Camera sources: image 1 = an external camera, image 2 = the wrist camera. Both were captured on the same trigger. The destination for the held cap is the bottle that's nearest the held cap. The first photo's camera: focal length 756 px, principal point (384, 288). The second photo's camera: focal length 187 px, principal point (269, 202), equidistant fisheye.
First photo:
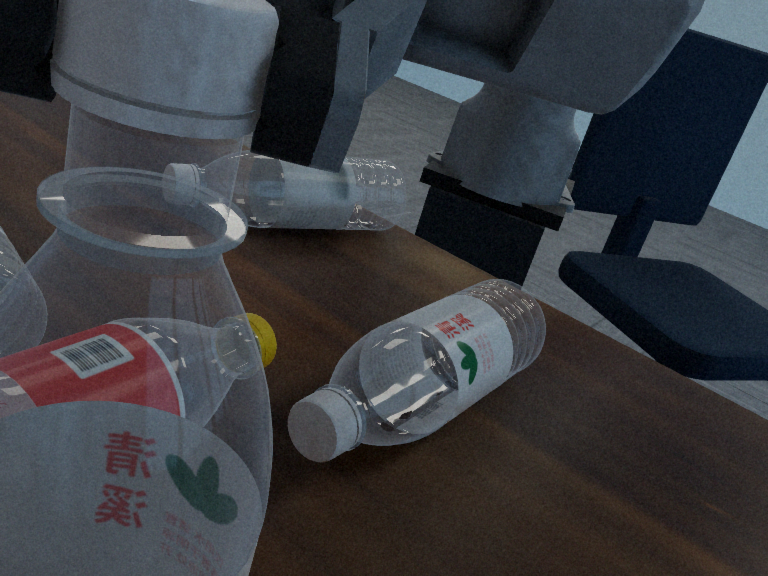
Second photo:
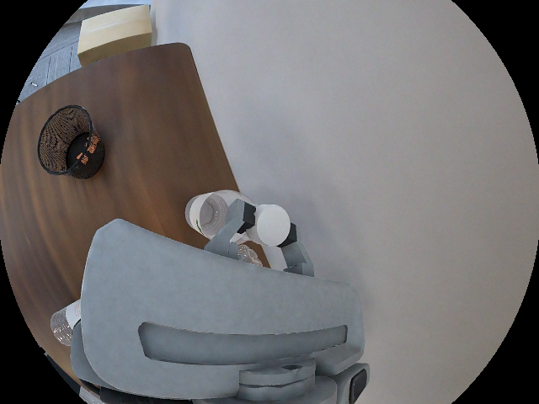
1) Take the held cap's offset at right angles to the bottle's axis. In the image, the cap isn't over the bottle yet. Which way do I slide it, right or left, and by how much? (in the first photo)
Right, 0.7 mm
